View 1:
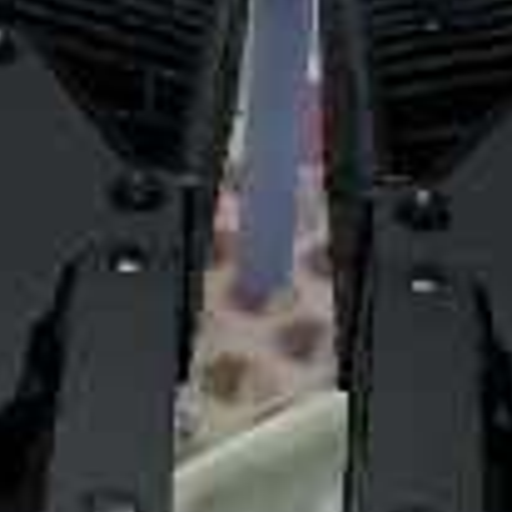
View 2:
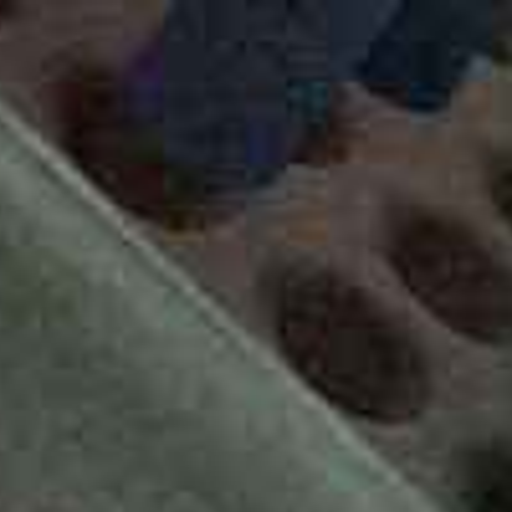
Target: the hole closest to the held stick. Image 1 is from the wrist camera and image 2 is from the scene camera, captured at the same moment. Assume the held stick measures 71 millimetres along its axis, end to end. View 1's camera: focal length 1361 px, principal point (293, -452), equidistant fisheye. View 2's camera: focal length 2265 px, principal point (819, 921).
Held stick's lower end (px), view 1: (262, 274)
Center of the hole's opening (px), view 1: (272, 296)
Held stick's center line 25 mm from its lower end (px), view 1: (272, 150)
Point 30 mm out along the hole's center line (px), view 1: (283, 150)
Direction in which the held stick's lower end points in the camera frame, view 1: [-0.07, 0.97, 0.22]
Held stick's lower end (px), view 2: (205, 124)
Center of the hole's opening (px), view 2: (148, 164)
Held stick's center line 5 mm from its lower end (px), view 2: (254, 51)
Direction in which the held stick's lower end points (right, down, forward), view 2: [-0.63, 0.52, 0.58]
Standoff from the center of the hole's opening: 2 mm
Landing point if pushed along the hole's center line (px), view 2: (188, 153)
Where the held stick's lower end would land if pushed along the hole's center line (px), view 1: (261, 283)

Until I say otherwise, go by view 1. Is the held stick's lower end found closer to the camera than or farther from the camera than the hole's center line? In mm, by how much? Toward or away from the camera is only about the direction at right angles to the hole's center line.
3 mm farther

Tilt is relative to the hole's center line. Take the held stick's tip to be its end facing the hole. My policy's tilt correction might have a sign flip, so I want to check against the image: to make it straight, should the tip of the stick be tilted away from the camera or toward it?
The tip should be tilted away from the camera.
